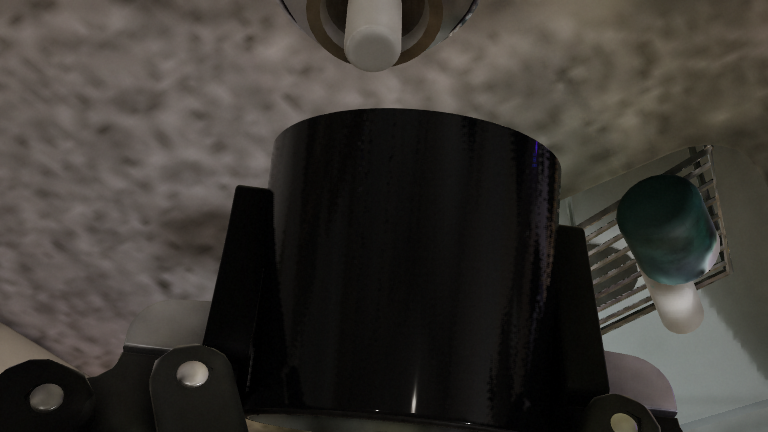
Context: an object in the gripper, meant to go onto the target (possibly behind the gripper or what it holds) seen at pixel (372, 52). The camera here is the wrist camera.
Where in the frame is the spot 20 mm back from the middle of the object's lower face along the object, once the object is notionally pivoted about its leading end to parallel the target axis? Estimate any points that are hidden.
(415, 249)

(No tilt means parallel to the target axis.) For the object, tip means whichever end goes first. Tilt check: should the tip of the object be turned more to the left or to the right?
left

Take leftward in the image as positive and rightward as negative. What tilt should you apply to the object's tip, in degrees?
4°

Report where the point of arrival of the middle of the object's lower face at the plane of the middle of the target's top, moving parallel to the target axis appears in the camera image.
(416, 50)

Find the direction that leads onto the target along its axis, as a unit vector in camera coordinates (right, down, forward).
[0.03, -0.73, 0.68]

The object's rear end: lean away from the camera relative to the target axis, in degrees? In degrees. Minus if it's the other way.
26

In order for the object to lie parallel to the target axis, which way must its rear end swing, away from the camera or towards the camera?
Towards

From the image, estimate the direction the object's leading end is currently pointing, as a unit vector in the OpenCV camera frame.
[0.09, -0.95, 0.29]

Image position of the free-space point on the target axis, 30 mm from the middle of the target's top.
(366, 150)

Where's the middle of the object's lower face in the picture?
(415, 166)

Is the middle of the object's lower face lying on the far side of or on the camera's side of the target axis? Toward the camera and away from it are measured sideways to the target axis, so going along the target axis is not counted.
Camera's side

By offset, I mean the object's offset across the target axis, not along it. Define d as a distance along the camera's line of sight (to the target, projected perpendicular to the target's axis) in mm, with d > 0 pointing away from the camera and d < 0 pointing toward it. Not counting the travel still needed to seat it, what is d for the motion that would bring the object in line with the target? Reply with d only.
0.7
